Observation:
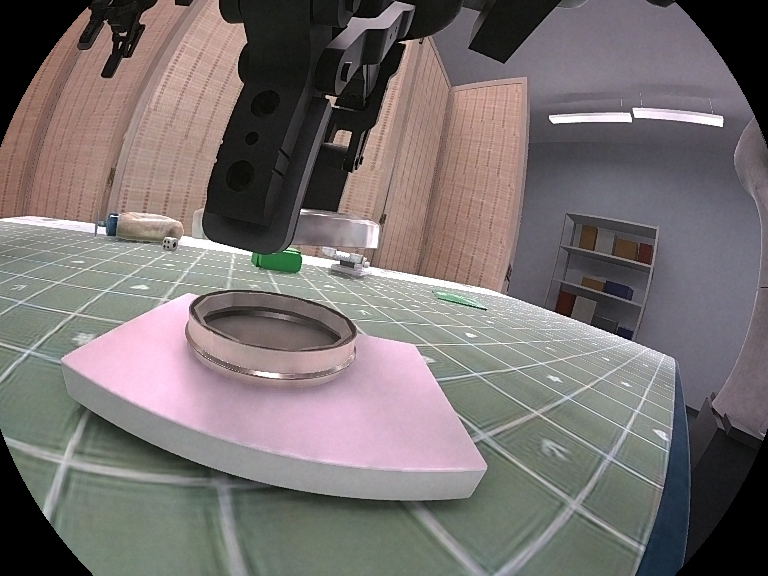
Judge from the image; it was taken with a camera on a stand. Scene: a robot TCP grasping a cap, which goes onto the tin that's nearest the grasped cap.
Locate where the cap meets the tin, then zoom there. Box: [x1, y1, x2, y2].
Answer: [150, 150, 430, 430]
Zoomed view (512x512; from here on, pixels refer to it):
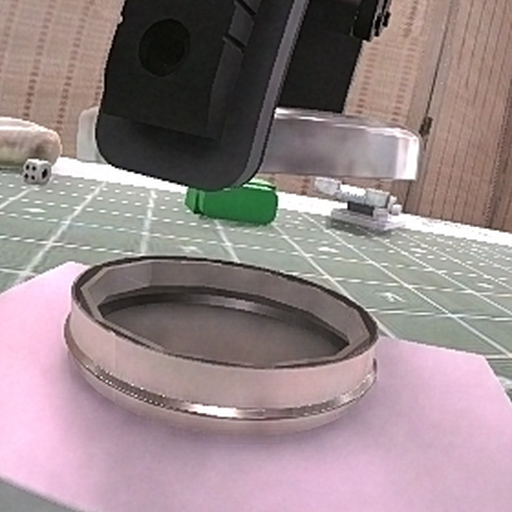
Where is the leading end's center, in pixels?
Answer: x=247, y=166
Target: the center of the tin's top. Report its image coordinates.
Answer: x=226, y=298
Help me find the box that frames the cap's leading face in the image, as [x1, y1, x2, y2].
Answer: [76, 158, 417, 181]
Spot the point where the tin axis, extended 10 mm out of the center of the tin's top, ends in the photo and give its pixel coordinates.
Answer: x=233, y=251
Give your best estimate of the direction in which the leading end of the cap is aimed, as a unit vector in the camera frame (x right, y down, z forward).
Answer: [-0.10, 0.98, 0.17]
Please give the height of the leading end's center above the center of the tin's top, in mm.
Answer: 27 mm
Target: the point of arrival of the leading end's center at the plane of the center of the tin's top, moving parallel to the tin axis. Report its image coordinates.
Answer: x=225, y=297
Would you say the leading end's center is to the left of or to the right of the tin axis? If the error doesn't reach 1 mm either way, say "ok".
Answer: ok
